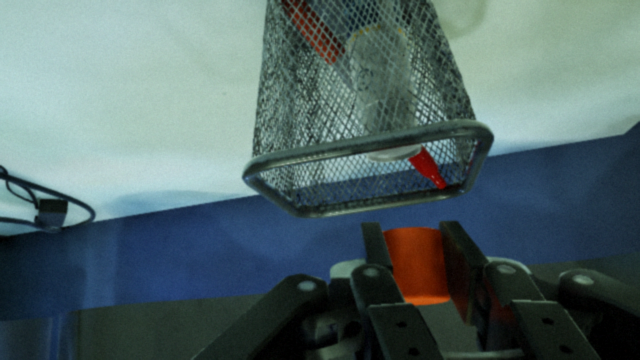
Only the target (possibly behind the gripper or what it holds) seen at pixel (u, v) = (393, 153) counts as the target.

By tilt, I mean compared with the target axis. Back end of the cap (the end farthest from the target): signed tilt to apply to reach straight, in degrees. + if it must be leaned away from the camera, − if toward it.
5°
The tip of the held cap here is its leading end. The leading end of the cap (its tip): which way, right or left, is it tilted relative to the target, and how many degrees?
Right, 3°
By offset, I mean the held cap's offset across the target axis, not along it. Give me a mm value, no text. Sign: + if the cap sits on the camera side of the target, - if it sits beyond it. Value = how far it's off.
3.8
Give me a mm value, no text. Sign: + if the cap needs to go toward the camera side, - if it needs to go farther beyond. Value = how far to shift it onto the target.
-3.8
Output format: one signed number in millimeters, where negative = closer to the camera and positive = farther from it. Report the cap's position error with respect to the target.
-3.8
